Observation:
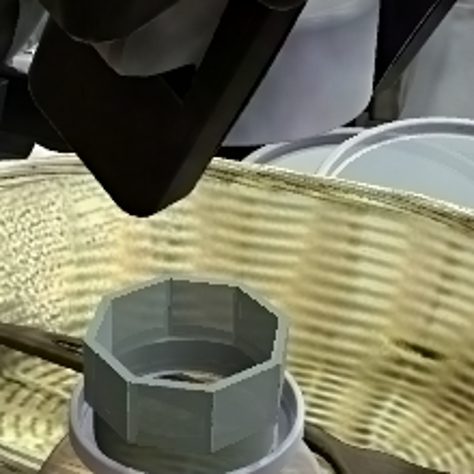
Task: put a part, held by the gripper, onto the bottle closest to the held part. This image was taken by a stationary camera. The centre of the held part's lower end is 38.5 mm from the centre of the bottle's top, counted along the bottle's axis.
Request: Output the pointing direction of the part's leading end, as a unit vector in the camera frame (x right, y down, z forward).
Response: [-0.06, 0.86, 0.51]

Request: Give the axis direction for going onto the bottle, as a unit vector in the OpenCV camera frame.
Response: [-0.07, 0.86, 0.50]

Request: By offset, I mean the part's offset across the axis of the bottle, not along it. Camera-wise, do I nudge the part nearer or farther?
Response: farther

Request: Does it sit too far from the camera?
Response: No.

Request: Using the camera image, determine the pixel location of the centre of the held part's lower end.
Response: [228, 81]

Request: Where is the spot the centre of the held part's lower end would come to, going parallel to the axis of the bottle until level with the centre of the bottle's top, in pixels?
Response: [218, 344]

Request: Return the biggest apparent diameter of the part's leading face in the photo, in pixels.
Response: 288

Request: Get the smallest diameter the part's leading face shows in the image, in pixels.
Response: 118

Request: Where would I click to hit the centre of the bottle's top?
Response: [188, 327]
